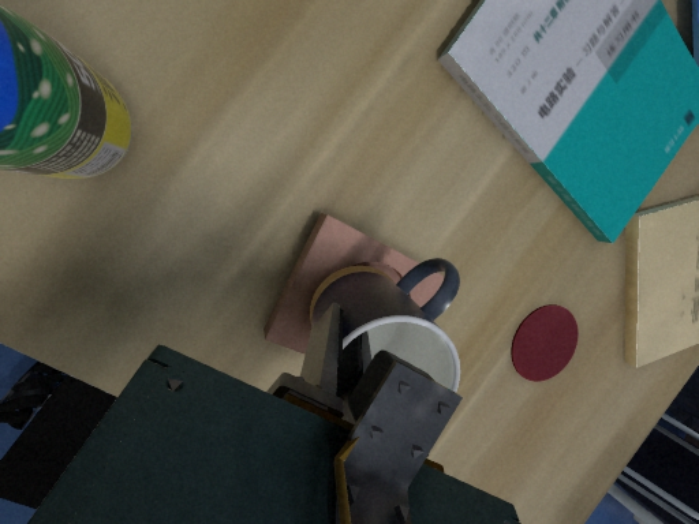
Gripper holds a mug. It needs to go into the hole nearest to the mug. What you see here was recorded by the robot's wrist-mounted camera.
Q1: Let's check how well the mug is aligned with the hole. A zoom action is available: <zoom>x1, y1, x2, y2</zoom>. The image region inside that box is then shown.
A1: <zoom>260, 190, 450, 380</zoom>
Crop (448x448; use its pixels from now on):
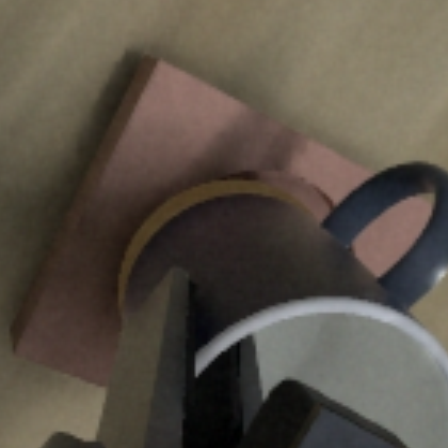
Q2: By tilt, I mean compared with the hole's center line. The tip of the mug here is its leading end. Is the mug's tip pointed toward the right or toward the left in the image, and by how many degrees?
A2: Toward the right, 6°
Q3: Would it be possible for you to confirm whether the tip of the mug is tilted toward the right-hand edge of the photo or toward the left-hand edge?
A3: It is tilted toward the right-hand edge.
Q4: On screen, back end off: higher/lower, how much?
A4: Lower, 4°
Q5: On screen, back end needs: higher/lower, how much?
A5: Higher, 4°
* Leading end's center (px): (228, 286)
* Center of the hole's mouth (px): (255, 276)
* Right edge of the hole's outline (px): (354, 267)
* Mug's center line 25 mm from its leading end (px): (244, 316)
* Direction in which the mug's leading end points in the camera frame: [-0.17, -0.25, 0.95]
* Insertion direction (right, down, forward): [-0.28, -0.18, 0.94]
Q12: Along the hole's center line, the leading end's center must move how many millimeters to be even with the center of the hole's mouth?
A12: Hard to tell at this size: about 0 to 29 mm. A closer look would help.
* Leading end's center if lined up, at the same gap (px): (262, 282)
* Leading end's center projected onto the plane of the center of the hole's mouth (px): (223, 280)
